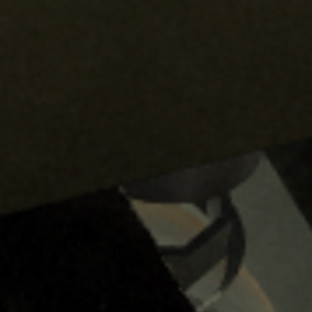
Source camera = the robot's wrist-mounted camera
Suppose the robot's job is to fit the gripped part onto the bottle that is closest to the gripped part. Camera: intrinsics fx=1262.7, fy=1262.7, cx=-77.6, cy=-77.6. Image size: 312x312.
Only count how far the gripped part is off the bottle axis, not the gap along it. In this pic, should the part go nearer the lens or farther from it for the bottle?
Nearer
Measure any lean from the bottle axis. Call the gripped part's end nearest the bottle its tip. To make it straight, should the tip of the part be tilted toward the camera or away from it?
The tip should be tilted 3.9° away from the camera.
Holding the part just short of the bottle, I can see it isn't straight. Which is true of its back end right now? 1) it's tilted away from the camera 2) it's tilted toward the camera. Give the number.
1
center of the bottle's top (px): (146, 187)
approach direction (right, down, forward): [0.00, 0.79, 0.62]
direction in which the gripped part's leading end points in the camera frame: [0.00, 0.83, 0.56]
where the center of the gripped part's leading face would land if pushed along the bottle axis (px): (148, 156)
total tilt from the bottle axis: 4.0 degrees
